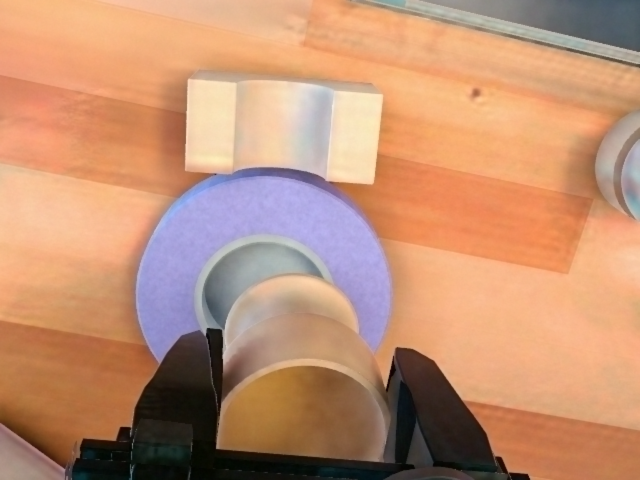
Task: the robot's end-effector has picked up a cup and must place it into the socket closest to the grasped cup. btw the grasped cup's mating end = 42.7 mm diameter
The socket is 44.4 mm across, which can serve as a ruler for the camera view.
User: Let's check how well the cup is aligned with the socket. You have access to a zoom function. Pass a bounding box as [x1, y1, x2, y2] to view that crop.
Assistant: [140, 160, 440, 460]
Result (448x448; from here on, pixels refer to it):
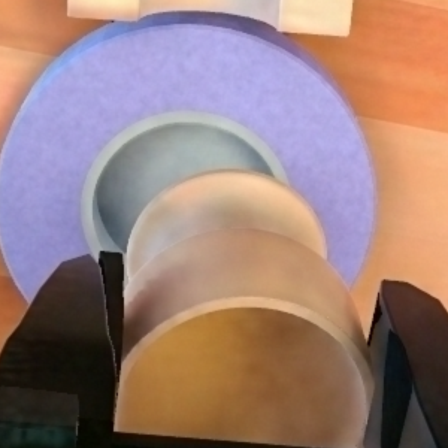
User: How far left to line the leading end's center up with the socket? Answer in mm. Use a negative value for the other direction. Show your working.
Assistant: Leading end at [227, 258], socket at [187, 211]
Gap along the axis ≈ 26.4 mm
Pushed straight in, it lands at [224, 211]
Its miss has a component of 37.7 px right
Scale that way ≈ 4.25 px/mm
Offset = 37.7 / 4.25 = 8.9 mm
So: 8.9
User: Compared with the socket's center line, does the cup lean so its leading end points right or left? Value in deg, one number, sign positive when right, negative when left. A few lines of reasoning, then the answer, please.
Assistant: Leading end at [227, 258]
50 mm back along its center line: [241, 397]
If it were straight, that would be at [232, 382]
The difference has a component of 8.7 px right
At about 5.79 px/mm, that's 8.7 / 5.79 = 1.5 mm
Its back end leans asin(1.5 / 50) = 2° that way, so its leading end points left
So: -2
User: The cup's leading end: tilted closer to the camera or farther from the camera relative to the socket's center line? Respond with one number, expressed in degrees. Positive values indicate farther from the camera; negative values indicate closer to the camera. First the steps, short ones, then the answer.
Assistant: Leading end at [227, 258]
50 mm back along its center line: [241, 397]
If it were straight, that would be at [232, 382]
The difference has a component of 14.9 px farther from the camera
At about 5.07 px/mm, that's 14.9 / 5.07 = 2.9 mm
Its back end leans asin(2.9 / 50) = 3° that way, so its leading end points closer to the camera
So: -3
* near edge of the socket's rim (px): [186, 121]
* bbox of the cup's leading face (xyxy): [126, 167, 325, 344]
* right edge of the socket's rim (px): [281, 210]
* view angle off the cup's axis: 29°
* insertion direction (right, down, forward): [-0.05, -0.31, 0.95]
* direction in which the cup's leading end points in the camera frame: [-0.08, -0.37, 0.93]
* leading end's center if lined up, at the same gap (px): [185, 259]
